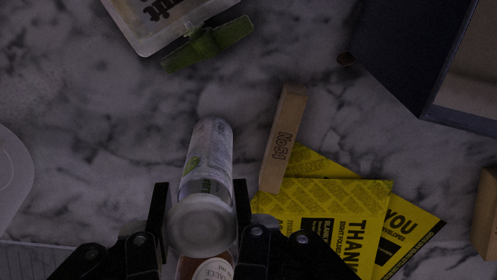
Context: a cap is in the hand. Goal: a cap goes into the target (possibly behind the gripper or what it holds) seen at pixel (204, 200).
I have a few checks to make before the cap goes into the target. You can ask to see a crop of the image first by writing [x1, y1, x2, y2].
[120, 130, 260, 270]
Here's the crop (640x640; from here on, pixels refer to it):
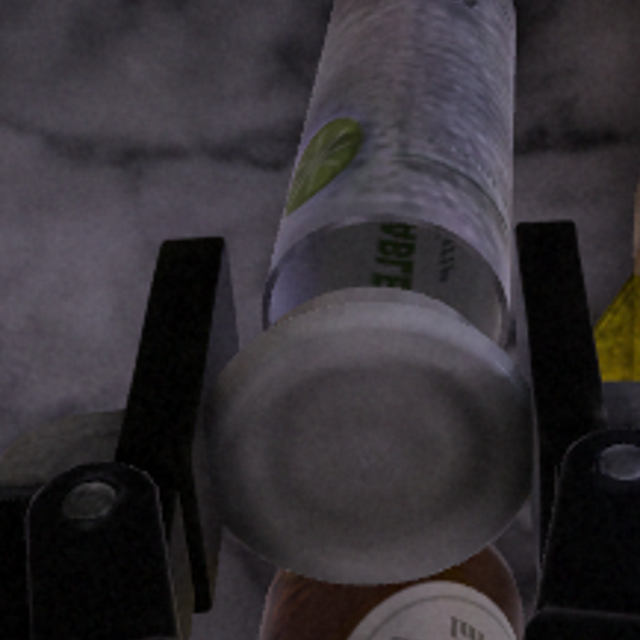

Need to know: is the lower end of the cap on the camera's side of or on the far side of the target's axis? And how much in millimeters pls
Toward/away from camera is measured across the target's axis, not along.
camera's side, 6.9 mm

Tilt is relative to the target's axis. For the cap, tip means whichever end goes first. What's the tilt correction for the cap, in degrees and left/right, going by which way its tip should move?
4° right

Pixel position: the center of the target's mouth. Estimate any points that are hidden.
(385, 319)

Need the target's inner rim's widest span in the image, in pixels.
232 px

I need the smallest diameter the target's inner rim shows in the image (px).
189 px

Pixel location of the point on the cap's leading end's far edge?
(358, 491)

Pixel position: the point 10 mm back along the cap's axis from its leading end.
(370, 454)

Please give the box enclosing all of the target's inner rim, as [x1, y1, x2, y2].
[269, 220, 501, 411]

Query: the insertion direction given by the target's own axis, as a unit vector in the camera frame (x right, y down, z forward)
[-0.02, -0.45, 0.89]

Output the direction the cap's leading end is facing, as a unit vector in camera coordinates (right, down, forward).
[-0.09, -0.46, 0.88]

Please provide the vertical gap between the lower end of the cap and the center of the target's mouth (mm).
22.9 mm

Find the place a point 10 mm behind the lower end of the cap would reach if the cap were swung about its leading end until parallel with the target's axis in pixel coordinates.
(363, 454)

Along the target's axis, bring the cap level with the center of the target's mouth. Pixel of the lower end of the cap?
(388, 270)

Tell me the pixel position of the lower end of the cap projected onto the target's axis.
(368, 443)
